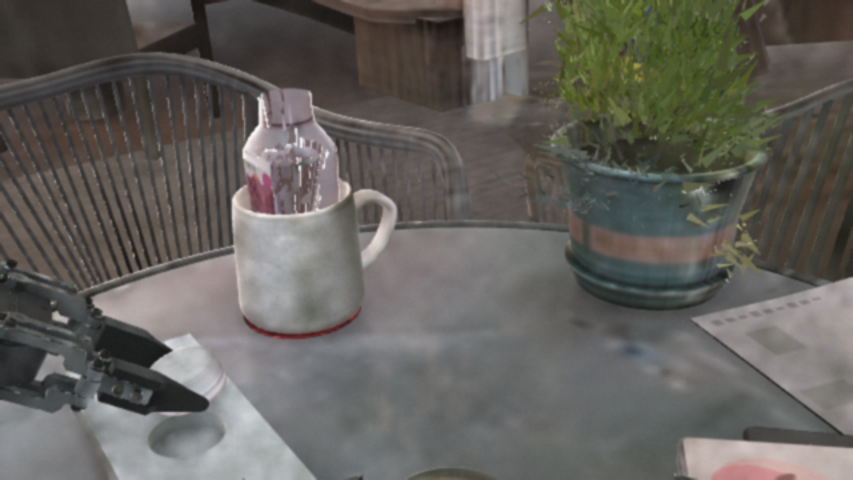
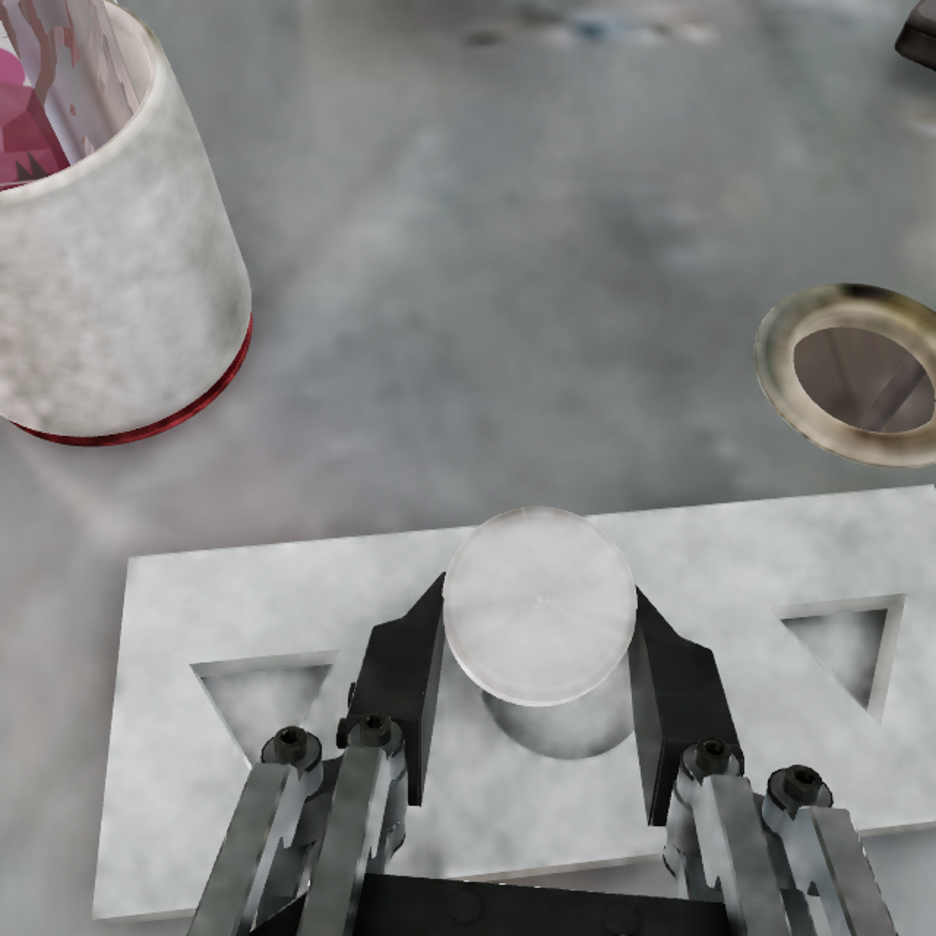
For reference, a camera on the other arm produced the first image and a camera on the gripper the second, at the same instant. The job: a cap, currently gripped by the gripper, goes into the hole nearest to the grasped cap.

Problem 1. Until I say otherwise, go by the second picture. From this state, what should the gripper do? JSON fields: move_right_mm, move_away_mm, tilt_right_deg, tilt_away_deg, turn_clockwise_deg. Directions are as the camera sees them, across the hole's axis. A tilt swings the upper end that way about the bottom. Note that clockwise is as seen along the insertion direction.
{"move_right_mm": 10.4, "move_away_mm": -4.1, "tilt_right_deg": -2, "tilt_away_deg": 13, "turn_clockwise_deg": 0}

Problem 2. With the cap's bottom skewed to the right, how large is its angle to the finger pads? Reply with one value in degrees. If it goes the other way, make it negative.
0
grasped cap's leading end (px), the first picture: (190, 391)
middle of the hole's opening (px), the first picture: (187, 433)
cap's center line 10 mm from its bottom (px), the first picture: (184, 377)
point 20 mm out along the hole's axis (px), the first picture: (182, 404)
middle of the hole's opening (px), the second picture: (564, 669)
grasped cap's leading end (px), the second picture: (535, 610)
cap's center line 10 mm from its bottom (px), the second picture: (537, 604)
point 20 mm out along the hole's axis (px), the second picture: (574, 642)
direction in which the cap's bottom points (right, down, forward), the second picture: [0.03, 0.30, 0.95]
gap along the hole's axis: 21 mm
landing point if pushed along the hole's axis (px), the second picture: (528, 641)
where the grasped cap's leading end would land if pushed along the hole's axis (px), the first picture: (195, 422)
